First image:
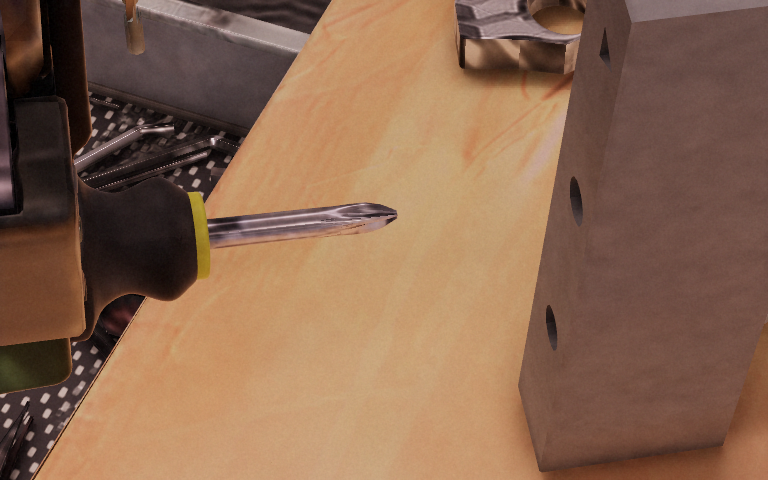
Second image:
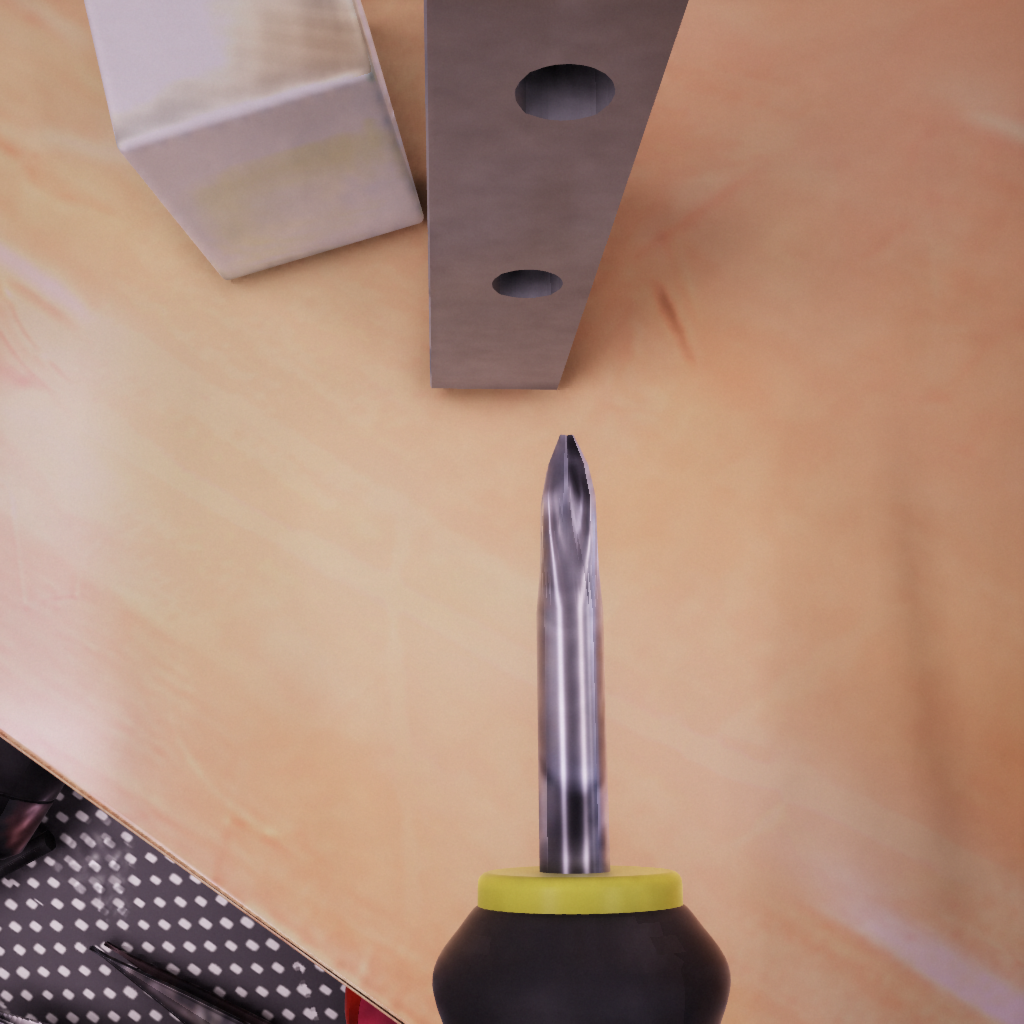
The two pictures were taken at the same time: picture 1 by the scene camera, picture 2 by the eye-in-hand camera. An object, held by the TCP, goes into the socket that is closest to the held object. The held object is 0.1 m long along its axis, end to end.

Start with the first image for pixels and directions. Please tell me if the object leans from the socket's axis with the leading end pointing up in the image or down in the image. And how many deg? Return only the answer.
down, 1.4°
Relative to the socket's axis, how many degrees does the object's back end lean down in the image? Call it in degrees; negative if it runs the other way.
-1.4
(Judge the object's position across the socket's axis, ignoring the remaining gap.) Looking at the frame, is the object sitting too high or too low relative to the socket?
Too high
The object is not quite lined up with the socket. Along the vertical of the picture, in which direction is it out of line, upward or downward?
Upward
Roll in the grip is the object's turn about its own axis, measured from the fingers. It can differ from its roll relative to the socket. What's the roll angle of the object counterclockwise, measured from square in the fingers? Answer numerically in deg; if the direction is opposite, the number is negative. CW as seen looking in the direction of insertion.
-7.0
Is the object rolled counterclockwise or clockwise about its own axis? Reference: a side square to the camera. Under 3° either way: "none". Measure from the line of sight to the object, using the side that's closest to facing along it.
counterclockwise
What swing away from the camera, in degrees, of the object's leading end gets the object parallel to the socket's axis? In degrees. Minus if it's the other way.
-1.6
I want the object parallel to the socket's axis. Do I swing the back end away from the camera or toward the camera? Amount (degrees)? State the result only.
away, 1.6°
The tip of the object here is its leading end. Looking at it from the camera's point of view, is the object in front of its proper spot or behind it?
front
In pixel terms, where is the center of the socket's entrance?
(576, 201)
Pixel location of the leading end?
(396, 214)
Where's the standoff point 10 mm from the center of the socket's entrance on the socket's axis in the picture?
(526, 207)
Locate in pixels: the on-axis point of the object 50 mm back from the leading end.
(137, 241)
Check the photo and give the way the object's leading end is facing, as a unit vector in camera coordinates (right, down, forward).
[0.98, -0.11, 0.16]
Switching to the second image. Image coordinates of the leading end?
(566, 436)
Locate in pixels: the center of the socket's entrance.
(564, 94)
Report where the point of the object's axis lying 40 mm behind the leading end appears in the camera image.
(574, 906)
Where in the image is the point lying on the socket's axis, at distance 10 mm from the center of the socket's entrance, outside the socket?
(565, 187)
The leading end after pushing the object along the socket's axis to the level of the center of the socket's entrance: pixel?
(559, 78)
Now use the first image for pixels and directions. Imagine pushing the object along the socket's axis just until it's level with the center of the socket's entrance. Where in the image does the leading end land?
(576, 190)
